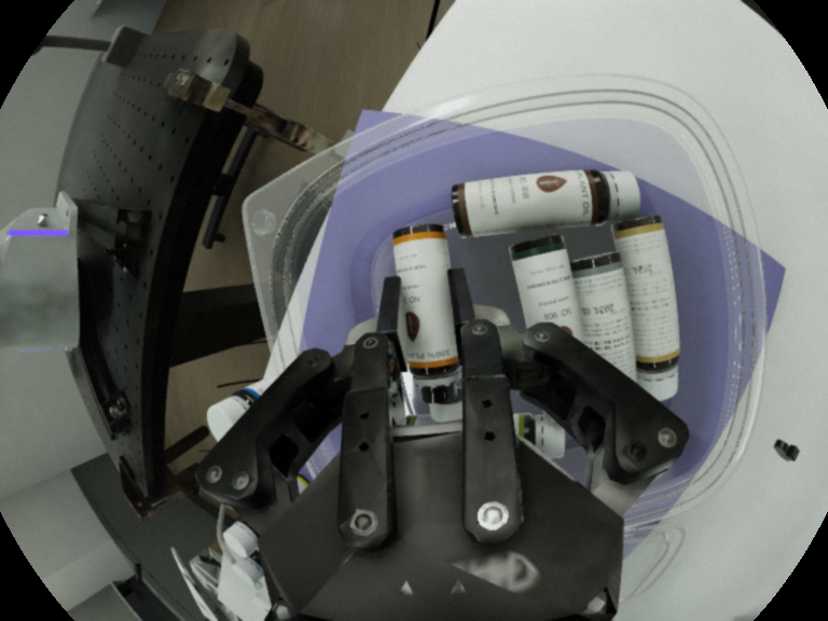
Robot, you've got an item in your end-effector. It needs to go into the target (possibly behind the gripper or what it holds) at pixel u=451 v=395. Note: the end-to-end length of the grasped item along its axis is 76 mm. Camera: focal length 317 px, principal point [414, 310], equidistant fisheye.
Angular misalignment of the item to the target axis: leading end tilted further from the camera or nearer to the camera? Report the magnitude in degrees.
nearer, 5°
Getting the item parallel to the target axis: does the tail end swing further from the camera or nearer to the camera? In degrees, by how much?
nearer, 5°
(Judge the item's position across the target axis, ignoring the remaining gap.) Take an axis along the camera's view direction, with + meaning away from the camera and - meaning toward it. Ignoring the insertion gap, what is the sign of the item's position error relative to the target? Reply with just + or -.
-
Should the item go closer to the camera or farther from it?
Farther
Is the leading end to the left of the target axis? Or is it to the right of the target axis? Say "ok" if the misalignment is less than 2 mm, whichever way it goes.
left
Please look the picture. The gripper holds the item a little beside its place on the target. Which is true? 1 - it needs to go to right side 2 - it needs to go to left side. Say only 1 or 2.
1
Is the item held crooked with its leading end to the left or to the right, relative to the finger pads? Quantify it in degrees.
0°
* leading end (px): [439, 397]
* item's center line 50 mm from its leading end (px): [425, 287]
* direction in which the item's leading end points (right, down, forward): [0.13, 0.99, 0.03]
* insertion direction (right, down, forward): [0.12, 0.99, 0.11]
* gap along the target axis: 1.3 mm
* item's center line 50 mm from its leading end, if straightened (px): [426, 287]
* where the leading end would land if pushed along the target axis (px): [439, 400]
